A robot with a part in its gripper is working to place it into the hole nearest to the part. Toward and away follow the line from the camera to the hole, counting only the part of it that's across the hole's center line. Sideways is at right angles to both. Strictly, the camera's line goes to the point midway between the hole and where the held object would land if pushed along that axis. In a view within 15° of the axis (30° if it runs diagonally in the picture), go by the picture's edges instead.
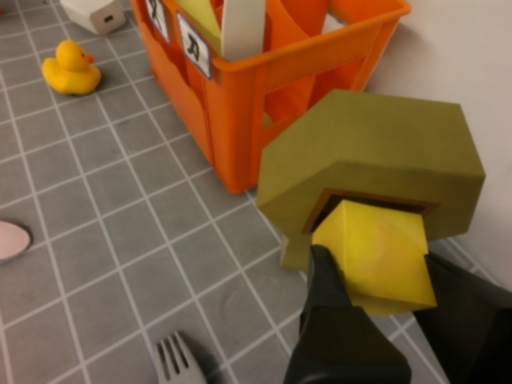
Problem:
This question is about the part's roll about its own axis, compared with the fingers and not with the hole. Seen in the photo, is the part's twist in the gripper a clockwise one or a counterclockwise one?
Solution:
It's a clockwise twist.

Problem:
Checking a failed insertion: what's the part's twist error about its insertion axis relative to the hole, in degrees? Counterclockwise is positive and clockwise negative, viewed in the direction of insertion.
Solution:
-7°

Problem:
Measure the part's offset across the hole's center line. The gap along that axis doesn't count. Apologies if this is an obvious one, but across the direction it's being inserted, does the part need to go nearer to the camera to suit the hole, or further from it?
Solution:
further

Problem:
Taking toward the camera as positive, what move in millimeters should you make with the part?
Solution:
-2 mm
